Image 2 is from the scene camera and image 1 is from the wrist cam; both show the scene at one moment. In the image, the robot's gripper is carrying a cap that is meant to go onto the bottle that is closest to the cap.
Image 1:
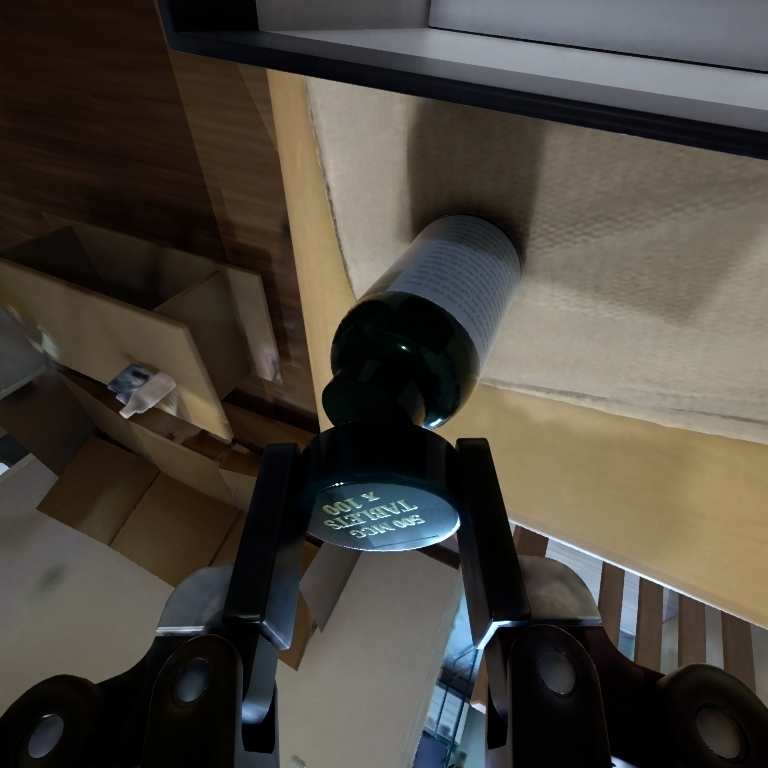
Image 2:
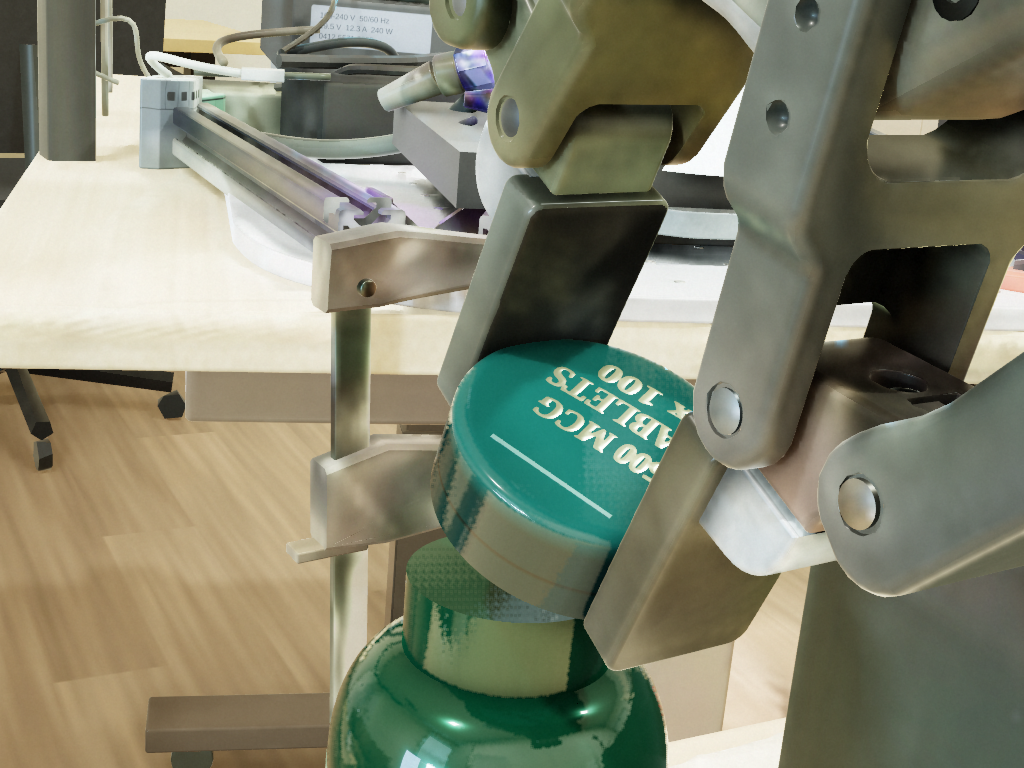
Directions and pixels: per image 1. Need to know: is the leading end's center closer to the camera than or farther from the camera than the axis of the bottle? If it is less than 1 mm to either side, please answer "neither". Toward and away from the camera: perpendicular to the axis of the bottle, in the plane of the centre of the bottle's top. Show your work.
Image 1: leading end at (380, 467), bottle at (366, 419)
Image 2: leading end at (575, 509), bottle at (513, 573)
Let g be the gap along the axis, d the offset away from image 1's camera, and s the offset to the right in image 1
s ≈ 9.7 mm
In image 1 it looks 8.1 mm out along the axis: 0.83 g + 0.56 d - 0.03 s = 8.1
In image 2 it looks 7.5 mm across the axis (right is positive): -0.98 d + 0.2 s = 7.5
Solving: g = 13.9 mm, d = -5.7 mm
Answer: closer

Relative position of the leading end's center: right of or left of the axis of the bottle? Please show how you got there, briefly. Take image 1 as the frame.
Leading end at (380, 467), bottle at (366, 419)
Gap along the axis ≈ 14.1 mm
Pushed straight on, it lands at (402, 427)
Its miss has a component of 34.3 px right
Scale that way ≈ 3.53 px/mm
Offset = 34.3 / 3.53 = 9.7 mm
Answer: right

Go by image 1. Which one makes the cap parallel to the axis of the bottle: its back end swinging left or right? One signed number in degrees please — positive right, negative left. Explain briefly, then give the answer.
Leading end at (380, 467)
10 mm back along its center line: (379, 504)
If it were straight, that would be at (362, 500)
The difference has a component of 16.5 px right
At about 4.28 px/mm, that's 16.5 / 4.28 = 3.9 mm
Its back end leans asin(3.9 / 10) = 23° that way, so its leading end points left
Answer: -23
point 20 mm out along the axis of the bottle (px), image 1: (331, 474)
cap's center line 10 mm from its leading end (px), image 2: (596, 454)
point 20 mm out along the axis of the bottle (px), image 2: (524, 441)
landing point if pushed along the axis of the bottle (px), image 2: (566, 604)

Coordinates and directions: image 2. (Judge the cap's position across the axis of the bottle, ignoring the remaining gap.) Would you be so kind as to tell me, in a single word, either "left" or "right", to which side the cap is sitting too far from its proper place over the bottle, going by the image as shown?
right

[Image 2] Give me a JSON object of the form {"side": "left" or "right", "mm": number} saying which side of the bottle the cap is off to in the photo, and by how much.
{"side": "right", "mm": 7.7}
